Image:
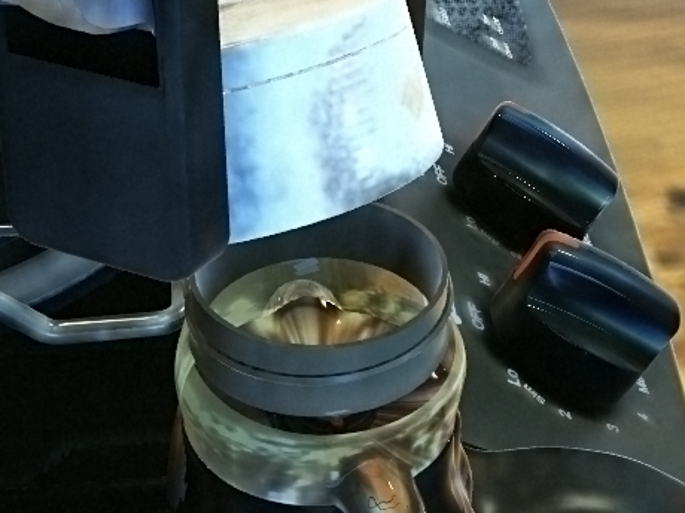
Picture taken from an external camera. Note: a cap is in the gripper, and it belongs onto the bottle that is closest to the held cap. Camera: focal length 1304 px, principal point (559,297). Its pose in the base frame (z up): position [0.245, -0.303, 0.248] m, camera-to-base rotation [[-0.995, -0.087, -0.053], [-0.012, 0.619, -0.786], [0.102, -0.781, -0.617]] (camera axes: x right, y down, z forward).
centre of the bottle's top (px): (320,265)
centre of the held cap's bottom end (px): (268,184)
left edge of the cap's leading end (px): (87,226)
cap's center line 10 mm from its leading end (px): (244,99)
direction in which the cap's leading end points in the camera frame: [0.19, 0.91, 0.37]
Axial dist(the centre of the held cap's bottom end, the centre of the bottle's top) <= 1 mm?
no
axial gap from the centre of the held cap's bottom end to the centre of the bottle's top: 19.2 mm
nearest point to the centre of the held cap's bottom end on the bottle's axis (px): (318,139)
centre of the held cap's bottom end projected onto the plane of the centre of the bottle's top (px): (274,314)
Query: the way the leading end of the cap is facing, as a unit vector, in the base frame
[-0.28, 0.27, -0.92]
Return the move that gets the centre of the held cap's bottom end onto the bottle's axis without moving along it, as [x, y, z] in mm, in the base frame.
[-4.0, -10.5, 0.0]
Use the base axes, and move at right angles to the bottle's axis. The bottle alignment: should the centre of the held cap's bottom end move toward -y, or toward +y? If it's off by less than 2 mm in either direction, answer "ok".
-y
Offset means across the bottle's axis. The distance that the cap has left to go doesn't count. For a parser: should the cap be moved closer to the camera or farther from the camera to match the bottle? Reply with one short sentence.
It should be moved farther from the camera.
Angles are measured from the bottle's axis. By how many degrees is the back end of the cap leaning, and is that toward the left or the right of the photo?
13°, toward the left.
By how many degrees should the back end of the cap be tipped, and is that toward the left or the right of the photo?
13°, toward the right.
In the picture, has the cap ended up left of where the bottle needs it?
Yes
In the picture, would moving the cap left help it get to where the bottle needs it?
No
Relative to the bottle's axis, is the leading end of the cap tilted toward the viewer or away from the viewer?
toward
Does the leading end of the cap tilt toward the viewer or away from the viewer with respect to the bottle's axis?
toward
